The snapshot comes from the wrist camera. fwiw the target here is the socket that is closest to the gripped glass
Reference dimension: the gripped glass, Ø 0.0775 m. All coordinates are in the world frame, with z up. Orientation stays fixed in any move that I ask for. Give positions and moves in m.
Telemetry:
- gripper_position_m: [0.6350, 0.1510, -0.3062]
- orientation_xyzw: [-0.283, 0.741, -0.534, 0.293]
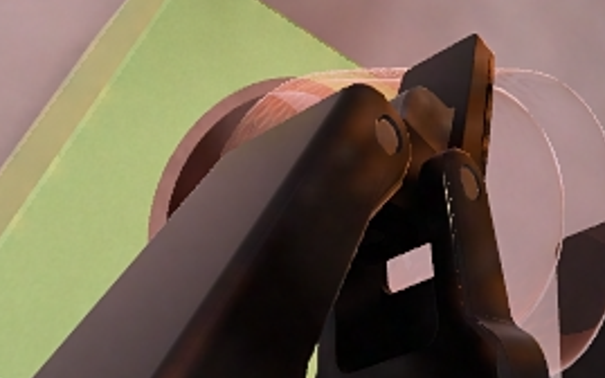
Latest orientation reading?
[-0.283, 0.741, -0.534, 0.293]
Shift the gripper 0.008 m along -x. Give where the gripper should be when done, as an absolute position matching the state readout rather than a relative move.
[0.6270, 0.1510, -0.3062]
